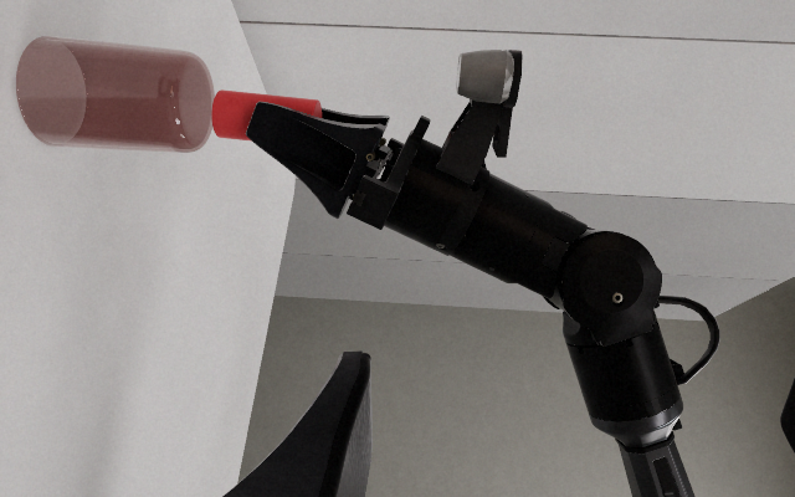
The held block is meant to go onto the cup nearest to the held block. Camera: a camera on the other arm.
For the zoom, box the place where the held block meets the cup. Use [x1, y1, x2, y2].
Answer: [120, 20, 300, 200]
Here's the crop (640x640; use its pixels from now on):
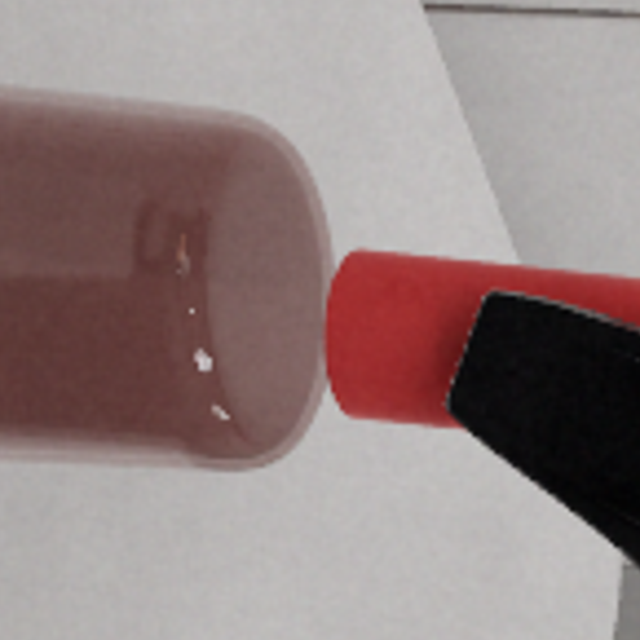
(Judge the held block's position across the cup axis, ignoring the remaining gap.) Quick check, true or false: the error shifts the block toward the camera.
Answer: True
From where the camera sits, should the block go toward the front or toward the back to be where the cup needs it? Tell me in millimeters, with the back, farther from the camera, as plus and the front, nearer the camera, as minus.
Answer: +10.4 mm
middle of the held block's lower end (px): (354, 334)
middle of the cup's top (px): (278, 298)
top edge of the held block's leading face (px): (357, 248)
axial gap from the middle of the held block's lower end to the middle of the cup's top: 17.6 mm
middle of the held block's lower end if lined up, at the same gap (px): (378, 306)
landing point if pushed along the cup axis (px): (252, 325)
